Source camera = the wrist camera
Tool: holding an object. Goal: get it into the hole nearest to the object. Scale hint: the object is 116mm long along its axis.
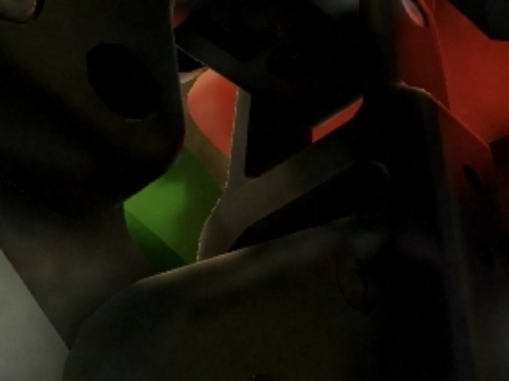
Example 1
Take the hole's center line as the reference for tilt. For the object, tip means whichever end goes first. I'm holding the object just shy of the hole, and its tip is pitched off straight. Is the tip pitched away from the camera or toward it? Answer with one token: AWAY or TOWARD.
AWAY
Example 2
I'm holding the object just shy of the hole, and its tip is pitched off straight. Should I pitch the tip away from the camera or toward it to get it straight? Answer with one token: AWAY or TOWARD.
TOWARD
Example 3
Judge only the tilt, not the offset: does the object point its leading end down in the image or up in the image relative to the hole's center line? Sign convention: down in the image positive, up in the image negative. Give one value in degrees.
-1
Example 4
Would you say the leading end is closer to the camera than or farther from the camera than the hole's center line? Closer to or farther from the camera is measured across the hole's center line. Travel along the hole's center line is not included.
farther
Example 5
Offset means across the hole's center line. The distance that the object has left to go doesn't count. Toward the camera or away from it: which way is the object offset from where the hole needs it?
Away
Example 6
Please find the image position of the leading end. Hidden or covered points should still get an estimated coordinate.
[253, 141]
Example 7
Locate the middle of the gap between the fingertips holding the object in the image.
[459, 35]
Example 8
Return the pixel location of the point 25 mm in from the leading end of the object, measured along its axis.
[324, 108]
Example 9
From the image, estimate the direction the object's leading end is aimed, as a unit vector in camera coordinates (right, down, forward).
[-0.65, 0.30, 0.70]
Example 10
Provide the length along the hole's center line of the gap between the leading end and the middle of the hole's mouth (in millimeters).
28
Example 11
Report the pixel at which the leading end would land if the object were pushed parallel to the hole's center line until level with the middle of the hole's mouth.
[184, 175]
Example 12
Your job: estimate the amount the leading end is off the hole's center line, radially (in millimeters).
31
